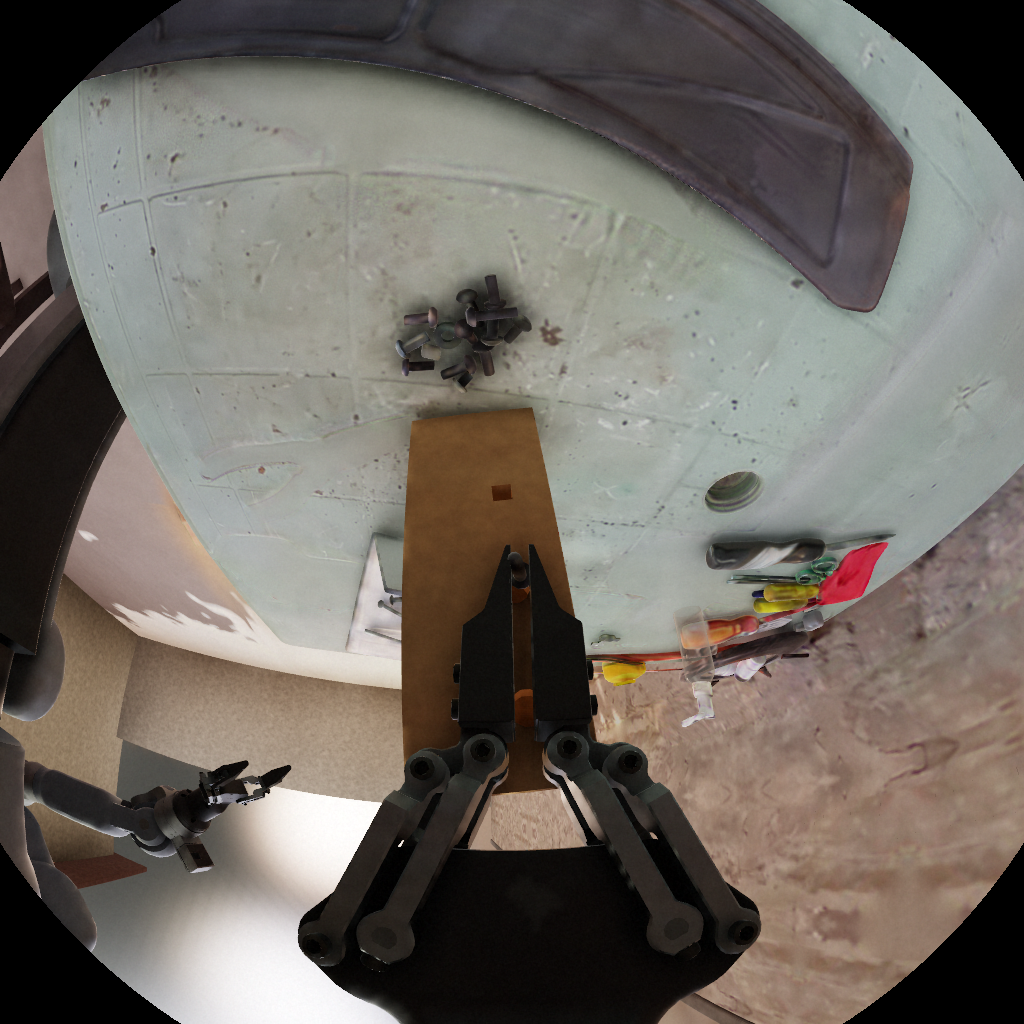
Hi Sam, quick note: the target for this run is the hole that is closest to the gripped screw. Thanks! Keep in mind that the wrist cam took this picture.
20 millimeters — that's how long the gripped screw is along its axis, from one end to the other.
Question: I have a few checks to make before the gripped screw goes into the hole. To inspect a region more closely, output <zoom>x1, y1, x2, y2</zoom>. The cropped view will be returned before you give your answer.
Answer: <zoom>460, 520, 590, 650</zoom>
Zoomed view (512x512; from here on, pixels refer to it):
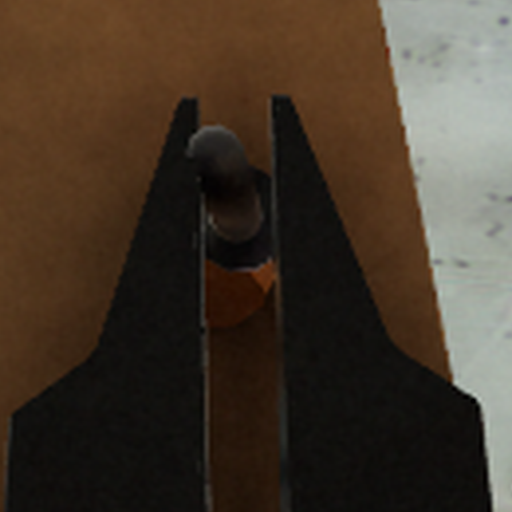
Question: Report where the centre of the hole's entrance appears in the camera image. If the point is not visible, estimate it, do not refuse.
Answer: (209, 265)
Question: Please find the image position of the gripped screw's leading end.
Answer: (237, 222)
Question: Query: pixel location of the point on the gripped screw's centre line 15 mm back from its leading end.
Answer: (233, 176)
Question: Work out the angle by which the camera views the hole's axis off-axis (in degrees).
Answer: 26°
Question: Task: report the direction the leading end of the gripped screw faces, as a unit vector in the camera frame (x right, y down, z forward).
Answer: [0.04, 0.39, 0.92]
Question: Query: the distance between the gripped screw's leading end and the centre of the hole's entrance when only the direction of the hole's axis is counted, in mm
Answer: 4 mm
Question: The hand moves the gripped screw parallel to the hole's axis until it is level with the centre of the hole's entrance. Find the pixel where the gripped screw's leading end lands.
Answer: (238, 243)
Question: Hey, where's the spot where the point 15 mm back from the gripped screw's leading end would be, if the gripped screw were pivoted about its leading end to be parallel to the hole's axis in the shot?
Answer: (233, 136)
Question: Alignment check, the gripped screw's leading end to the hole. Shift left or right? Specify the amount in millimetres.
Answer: Left, 3 mm
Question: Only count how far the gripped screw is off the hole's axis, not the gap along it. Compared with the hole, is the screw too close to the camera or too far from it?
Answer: Too far
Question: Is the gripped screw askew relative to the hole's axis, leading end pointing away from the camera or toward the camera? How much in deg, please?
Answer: Away, 13°
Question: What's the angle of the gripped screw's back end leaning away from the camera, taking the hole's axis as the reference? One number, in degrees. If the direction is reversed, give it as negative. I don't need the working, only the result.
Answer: -13
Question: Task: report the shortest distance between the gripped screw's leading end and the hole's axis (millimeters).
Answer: 3 mm
